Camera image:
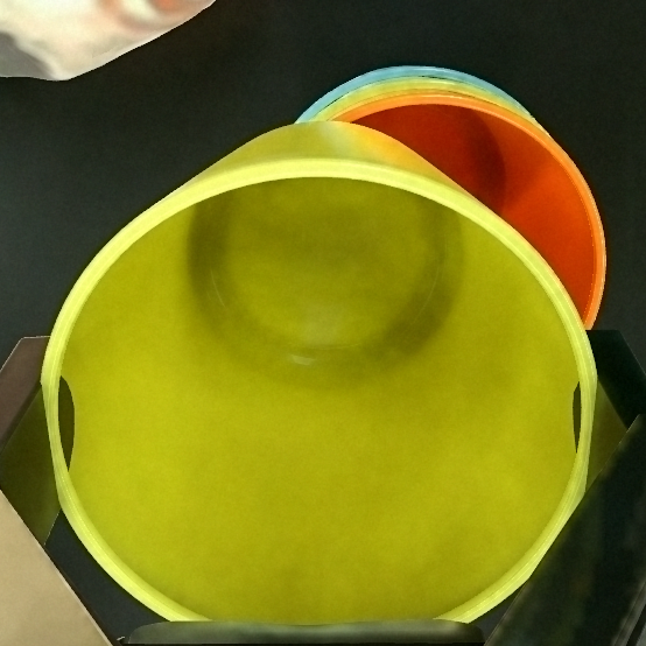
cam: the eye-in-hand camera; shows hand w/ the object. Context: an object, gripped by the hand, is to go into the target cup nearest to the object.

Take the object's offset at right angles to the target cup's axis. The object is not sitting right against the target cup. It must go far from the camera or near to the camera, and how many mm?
Far from the camera, by 8 mm.
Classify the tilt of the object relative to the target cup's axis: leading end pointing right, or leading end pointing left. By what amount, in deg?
0 degrees
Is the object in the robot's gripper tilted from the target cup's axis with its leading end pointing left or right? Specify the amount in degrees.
0 degrees
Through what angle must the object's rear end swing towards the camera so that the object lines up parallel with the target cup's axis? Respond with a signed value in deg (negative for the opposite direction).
1
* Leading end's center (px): (325, 252)
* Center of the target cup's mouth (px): (423, 278)
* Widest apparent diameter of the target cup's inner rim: 345 px
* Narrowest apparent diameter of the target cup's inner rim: 324 px
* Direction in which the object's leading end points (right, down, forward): [0.00, -0.41, 0.91]
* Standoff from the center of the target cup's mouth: 1 mm
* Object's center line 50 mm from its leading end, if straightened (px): (319, 341)
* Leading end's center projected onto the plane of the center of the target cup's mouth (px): (325, 251)
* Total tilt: 1 degree
